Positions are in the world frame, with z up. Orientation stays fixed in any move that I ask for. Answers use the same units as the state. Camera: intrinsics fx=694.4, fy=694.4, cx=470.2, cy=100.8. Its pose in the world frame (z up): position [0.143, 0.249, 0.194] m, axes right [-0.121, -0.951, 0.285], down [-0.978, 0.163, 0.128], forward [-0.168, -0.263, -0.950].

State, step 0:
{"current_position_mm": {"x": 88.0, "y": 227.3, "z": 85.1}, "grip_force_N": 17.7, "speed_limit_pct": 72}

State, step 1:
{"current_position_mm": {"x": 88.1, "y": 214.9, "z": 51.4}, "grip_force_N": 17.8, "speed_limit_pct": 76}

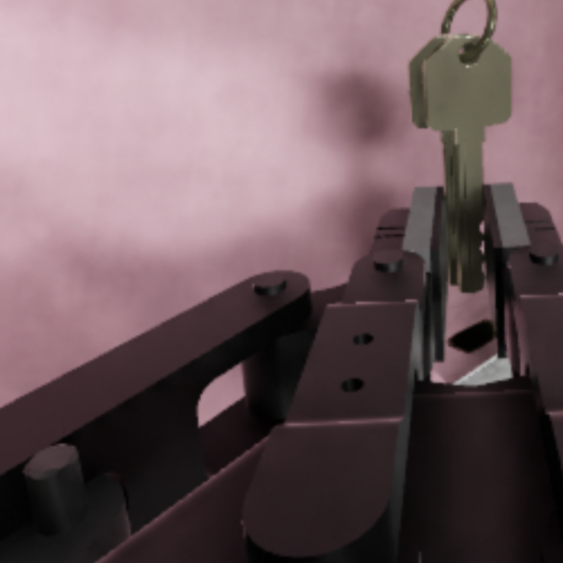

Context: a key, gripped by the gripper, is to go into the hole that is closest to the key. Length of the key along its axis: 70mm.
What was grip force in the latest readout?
17.8 N
